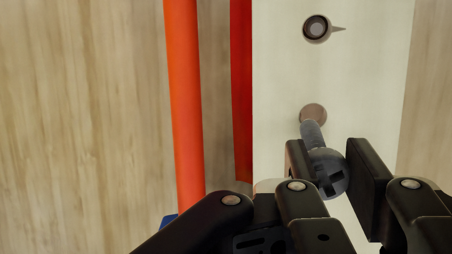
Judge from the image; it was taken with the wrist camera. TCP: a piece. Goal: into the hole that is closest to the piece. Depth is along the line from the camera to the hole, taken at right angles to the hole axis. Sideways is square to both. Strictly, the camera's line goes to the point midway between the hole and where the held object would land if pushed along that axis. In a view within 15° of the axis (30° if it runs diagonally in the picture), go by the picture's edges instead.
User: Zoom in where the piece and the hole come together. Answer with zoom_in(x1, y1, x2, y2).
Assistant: zoom_in(250, 80, 350, 180)
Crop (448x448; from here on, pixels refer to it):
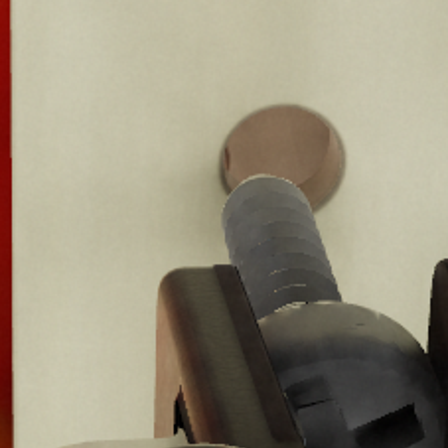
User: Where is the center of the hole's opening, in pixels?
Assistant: (282, 164)
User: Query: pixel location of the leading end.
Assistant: (260, 198)
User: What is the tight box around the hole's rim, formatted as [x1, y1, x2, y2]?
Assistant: [223, 108, 341, 218]
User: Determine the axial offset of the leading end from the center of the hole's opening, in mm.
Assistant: 2.1
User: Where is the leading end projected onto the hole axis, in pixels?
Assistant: (284, 171)
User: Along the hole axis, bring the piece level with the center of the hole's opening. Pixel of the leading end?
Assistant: (258, 191)
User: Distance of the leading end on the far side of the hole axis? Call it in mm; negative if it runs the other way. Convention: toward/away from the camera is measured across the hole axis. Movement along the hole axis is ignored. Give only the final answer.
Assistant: 2.1
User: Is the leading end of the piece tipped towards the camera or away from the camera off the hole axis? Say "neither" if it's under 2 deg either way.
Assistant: Towards
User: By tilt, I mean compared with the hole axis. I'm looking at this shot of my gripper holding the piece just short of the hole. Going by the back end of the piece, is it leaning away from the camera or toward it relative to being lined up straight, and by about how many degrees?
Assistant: Away from the camera, 4°
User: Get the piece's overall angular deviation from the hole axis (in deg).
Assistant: 4
